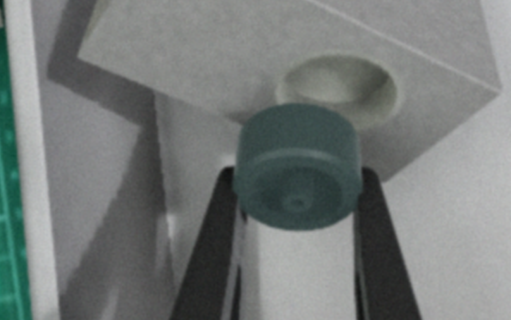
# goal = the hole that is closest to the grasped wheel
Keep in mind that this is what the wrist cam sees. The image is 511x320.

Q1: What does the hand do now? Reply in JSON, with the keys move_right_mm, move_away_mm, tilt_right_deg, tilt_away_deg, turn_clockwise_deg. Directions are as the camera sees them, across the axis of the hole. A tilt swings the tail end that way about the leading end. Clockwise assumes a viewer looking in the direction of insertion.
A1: {"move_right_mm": 6.6, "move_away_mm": -1.4, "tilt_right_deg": -1, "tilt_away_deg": 4, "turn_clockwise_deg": 0}
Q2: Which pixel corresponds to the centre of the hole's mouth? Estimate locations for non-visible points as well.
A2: (336, 95)
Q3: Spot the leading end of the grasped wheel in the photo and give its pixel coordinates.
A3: (298, 142)
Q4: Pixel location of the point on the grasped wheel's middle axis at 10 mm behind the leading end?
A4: (297, 190)
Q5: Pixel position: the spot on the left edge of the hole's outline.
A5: (275, 94)
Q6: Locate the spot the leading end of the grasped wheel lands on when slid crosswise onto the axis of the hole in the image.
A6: (336, 138)
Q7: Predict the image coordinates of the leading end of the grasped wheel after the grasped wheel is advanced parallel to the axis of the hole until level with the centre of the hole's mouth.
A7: (299, 100)
